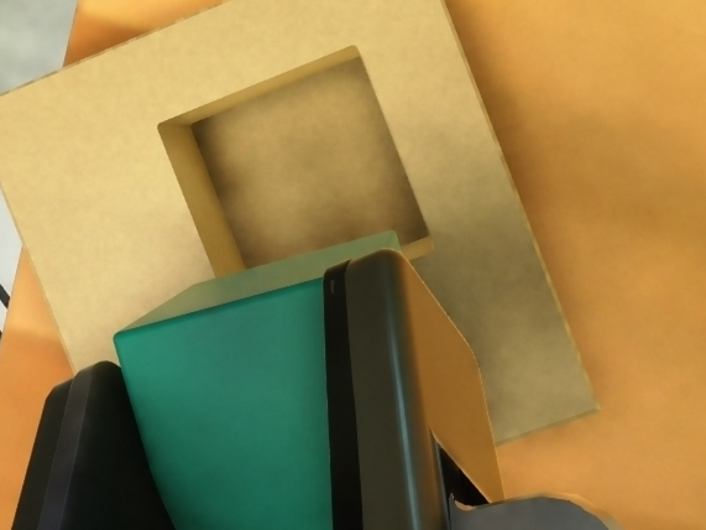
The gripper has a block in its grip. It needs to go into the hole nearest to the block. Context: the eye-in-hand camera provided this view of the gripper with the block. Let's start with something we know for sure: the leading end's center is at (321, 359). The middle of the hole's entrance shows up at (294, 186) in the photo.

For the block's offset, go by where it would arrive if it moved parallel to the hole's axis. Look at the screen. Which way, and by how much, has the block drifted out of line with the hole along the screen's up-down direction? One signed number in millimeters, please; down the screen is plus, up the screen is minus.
+23 mm

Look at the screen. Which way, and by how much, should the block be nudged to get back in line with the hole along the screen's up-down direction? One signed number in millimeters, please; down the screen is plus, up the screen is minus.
-23 mm

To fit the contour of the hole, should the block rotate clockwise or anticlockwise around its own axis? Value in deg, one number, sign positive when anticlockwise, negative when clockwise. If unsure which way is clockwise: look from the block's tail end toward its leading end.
5

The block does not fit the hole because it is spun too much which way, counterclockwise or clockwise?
clockwise

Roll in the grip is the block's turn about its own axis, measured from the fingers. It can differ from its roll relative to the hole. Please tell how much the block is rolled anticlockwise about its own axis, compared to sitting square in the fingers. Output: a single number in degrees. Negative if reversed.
-9

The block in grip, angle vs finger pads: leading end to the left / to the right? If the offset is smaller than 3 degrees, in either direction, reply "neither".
Left

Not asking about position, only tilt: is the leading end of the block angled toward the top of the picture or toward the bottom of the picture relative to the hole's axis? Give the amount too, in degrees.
1 degree down
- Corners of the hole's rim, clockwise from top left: (155, 124), (356, 43), (436, 250), (234, 325)
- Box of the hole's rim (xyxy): [155, 43, 436, 325]
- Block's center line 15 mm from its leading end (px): (304, 394)
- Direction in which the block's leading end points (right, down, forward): [0.10, -0.04, 0.99]
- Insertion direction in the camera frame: [0.09, -0.06, 0.99]

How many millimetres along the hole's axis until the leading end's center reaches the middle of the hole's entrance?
Can't tell exactly from nearly end-on: about 5 to 18 mm. A side view would settle it.
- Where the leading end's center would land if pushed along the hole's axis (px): (328, 343)
